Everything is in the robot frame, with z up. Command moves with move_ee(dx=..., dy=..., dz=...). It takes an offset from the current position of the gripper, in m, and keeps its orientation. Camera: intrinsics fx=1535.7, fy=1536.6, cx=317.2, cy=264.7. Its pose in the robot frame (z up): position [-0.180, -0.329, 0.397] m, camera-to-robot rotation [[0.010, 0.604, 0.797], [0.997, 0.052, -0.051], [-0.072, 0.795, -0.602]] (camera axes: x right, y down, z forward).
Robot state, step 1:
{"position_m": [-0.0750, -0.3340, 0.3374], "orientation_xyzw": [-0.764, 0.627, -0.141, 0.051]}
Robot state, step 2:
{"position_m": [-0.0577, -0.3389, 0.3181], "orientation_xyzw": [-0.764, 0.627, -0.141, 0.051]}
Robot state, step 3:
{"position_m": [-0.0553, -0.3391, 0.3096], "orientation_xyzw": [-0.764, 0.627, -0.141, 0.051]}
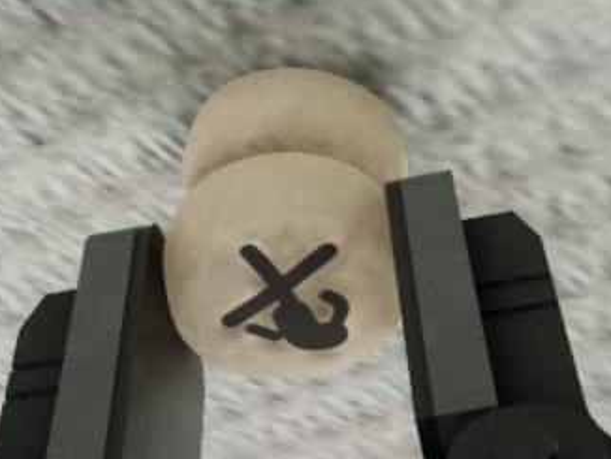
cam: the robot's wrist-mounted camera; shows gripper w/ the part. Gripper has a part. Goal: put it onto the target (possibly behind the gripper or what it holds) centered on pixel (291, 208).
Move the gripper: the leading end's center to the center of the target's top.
move_ee(dx=0.0059, dy=0.0000, dz=-0.0080)

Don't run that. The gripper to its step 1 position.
move_ee(dx=-0.0197, dy=0.0051, dz=0.0278)

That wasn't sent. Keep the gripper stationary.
move_ee(dx=0.0000, dy=0.0000, dz=0.0000)
